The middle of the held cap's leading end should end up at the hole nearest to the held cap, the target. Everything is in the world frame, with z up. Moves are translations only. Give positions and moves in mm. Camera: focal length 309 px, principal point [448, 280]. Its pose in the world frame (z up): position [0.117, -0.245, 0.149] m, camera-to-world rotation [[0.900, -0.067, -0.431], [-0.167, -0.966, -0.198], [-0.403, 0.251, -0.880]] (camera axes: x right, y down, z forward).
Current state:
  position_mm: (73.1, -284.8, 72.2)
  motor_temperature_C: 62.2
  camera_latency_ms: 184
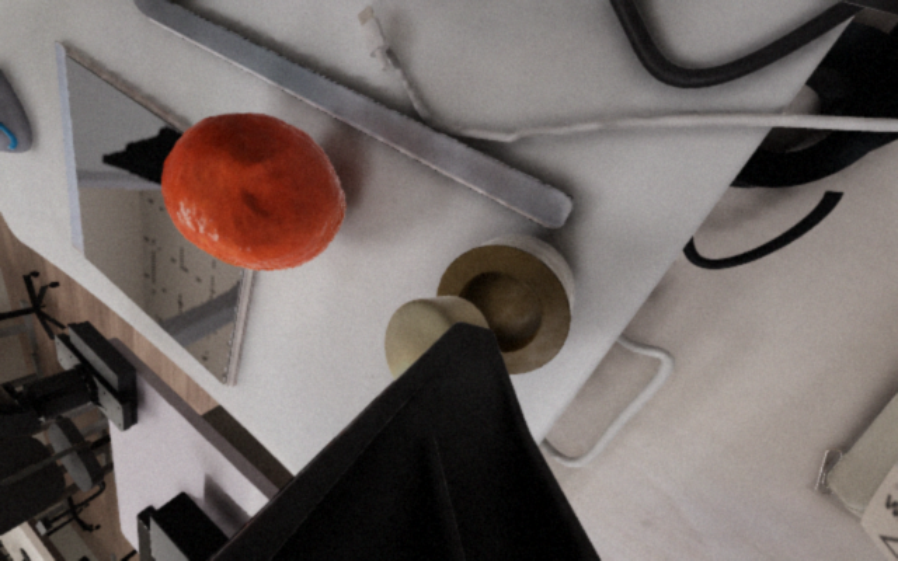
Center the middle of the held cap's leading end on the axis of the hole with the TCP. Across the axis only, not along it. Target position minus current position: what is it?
(7.0, -1.2, 0.0)
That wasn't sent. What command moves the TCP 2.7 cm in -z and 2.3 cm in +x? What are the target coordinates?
(96.1, -284.8, 45.2)
